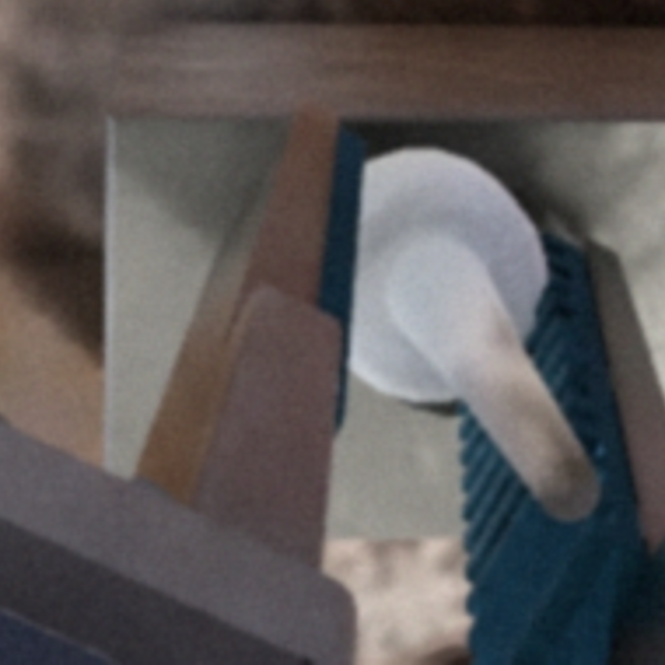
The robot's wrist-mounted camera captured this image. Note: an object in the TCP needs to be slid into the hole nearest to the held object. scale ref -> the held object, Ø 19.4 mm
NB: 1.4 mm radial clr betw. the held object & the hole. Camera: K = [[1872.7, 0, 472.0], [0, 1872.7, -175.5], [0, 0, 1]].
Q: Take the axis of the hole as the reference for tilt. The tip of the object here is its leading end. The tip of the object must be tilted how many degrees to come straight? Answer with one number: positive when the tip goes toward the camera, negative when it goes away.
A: +11.8°

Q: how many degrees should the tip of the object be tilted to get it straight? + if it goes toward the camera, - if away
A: +11.8°

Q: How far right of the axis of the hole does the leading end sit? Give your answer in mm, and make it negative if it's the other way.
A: -4

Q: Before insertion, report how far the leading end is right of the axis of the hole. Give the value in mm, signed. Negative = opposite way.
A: -4

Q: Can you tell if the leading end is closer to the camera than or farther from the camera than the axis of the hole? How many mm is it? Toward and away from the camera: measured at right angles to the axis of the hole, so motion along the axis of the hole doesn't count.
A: closer, 6 mm

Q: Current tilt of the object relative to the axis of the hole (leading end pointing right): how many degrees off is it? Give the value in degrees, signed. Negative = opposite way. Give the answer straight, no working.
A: -4.7

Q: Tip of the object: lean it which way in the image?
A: Right

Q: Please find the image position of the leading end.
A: (415, 257)

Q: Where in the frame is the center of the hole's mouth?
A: (468, 302)

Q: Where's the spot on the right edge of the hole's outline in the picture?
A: (588, 272)

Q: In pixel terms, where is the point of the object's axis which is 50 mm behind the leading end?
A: (506, 393)

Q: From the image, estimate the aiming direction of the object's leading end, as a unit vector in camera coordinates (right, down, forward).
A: [-0.14, 0.06, 0.99]

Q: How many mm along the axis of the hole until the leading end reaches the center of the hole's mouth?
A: 2 mm

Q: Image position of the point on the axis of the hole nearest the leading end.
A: (471, 312)

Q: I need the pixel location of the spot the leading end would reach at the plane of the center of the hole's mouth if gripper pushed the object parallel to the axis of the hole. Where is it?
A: (413, 247)

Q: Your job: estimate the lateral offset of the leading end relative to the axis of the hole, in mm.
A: 7 mm
